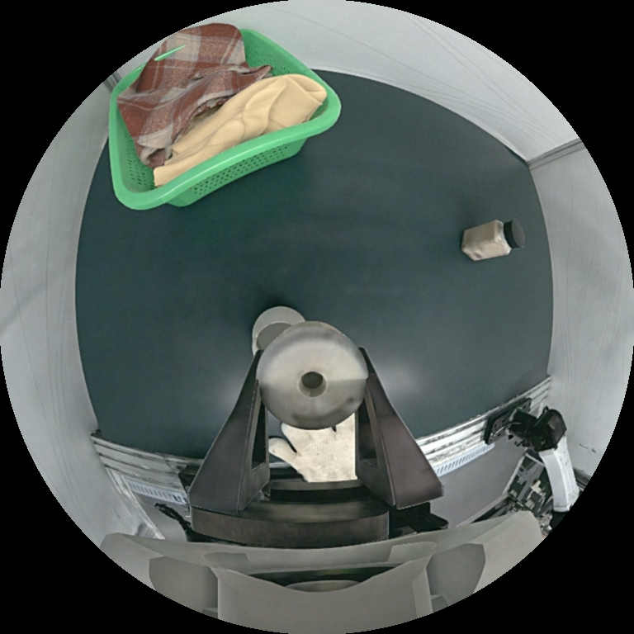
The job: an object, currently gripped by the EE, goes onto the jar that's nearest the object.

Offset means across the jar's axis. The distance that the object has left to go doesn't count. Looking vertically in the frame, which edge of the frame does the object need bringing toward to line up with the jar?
The bottom edge
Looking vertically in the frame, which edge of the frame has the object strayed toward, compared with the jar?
The top edge
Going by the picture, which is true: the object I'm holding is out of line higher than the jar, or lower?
higher
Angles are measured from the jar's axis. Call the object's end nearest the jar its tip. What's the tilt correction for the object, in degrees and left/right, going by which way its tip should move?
7° left
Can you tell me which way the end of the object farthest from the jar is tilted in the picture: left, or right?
Left
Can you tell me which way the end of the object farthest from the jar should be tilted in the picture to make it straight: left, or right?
Right
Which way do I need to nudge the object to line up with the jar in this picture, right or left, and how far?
Left, 18.5 mm
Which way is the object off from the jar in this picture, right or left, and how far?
Right, 18.5 mm
